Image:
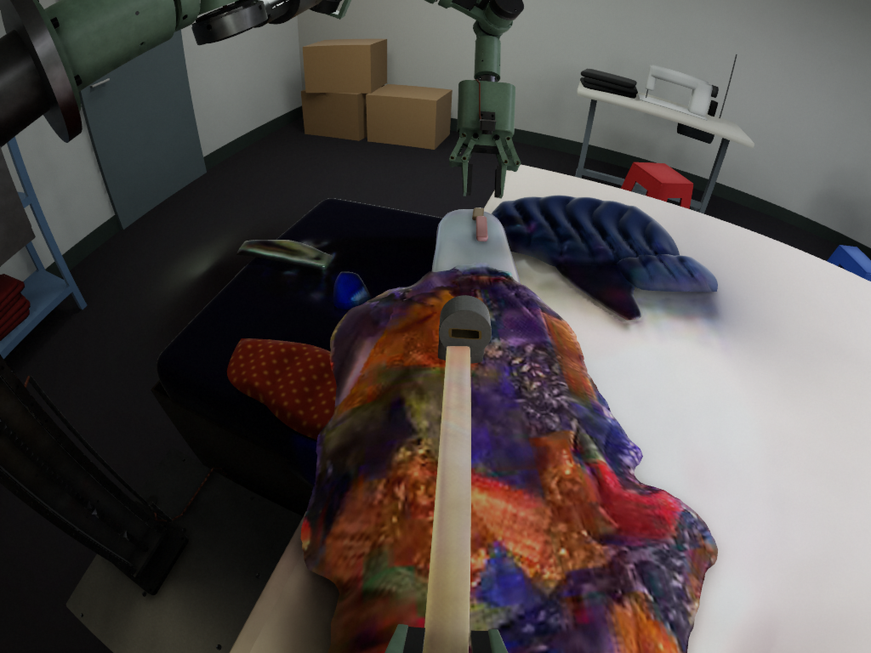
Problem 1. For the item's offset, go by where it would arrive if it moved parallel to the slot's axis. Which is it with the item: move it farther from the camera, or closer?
Move it farther from the camera, 1.8 mm.
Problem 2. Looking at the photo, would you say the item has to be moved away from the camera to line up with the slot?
Yes
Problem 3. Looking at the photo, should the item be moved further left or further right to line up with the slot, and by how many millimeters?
Further right, 6.0 mm
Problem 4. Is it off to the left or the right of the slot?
left
